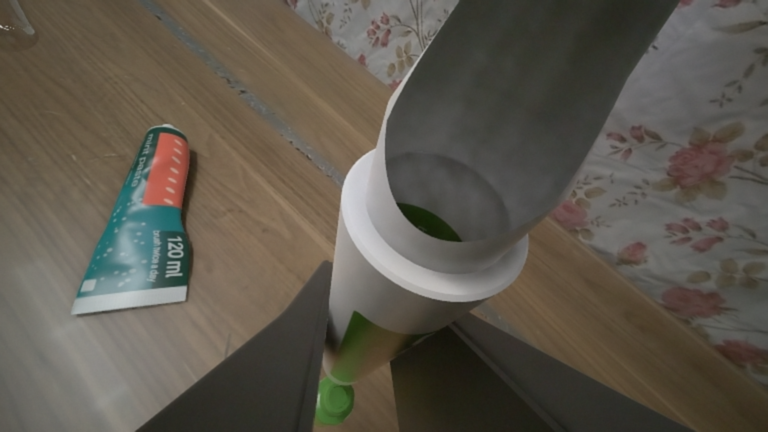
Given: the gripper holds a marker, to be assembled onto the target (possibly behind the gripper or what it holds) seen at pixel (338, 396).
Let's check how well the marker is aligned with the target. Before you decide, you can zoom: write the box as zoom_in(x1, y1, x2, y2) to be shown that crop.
zoom_in(280, 280, 430, 430)
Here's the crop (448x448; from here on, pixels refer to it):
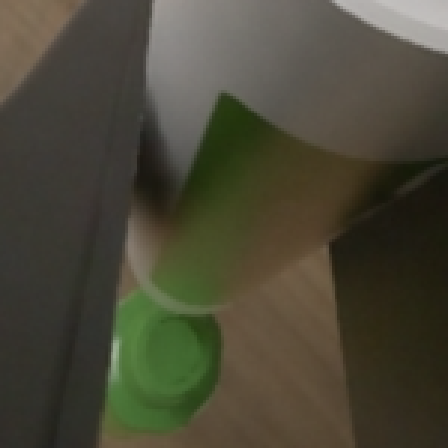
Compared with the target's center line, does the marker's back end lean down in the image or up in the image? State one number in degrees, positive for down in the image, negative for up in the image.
3
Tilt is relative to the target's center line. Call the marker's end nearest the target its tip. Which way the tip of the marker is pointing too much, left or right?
It points too much to the right.
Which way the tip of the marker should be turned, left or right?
It should be turned to the left.
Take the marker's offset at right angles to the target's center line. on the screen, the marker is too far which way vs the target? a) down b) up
b
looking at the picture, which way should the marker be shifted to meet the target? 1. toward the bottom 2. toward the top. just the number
1
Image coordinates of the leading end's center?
(199, 232)
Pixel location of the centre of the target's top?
(174, 349)
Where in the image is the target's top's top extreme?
(178, 299)
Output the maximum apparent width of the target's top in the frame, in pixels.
102
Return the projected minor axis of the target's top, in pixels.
83
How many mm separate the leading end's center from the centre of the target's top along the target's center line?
Hard to tell from nearly end-on: roughly 3 to 16 mm. A look from the side would settle it.
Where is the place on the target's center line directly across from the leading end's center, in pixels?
(198, 338)
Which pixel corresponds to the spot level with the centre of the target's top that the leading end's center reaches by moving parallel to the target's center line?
(176, 251)
